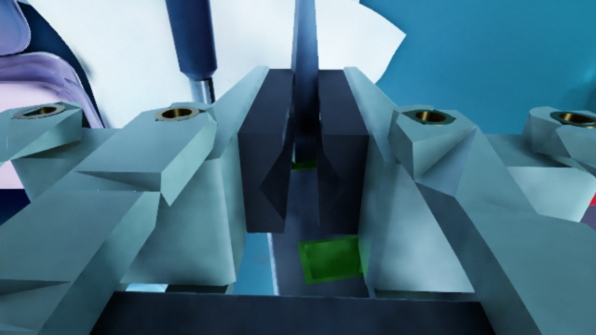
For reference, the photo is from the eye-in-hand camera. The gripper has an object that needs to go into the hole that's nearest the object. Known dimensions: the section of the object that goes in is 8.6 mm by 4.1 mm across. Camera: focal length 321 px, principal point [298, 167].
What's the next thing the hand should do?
Swing the object's back end 5° toward the camera, pivoting on its leading end. Turn it 15° clockwise, as seen from its back end. Then push it straight in.

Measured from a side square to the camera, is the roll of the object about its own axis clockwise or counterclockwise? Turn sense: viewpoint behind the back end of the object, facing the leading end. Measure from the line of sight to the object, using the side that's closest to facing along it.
Counterclockwise

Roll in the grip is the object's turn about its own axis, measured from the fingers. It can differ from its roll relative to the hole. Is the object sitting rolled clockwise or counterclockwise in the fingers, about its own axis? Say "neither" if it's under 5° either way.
Counterclockwise

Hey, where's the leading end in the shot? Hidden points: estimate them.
[303, 159]

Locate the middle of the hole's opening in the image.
[305, 160]

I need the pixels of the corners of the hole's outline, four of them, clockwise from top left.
[282, 154], [323, 151], [329, 165], [285, 170]

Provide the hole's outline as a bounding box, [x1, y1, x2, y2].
[282, 151, 329, 170]

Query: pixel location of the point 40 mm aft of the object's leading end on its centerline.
[304, 30]

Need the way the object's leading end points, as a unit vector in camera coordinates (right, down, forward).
[0.00, 0.89, 0.46]

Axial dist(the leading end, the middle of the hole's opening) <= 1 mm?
Yes

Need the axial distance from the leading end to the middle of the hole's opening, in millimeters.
0.7 mm

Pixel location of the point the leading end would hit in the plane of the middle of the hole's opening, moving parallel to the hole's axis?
[303, 160]
